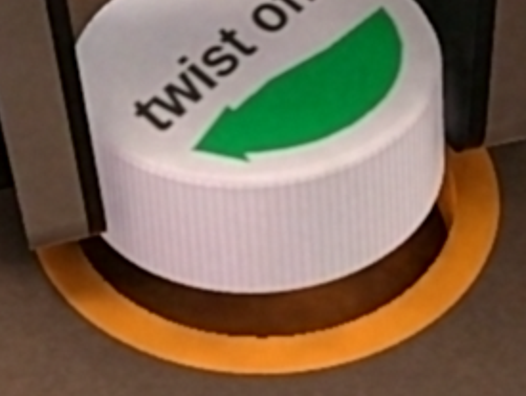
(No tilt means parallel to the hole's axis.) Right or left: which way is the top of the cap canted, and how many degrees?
Left, 2 degrees
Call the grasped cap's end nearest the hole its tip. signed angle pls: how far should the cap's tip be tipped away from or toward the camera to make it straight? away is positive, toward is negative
+2°
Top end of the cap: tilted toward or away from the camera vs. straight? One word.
away
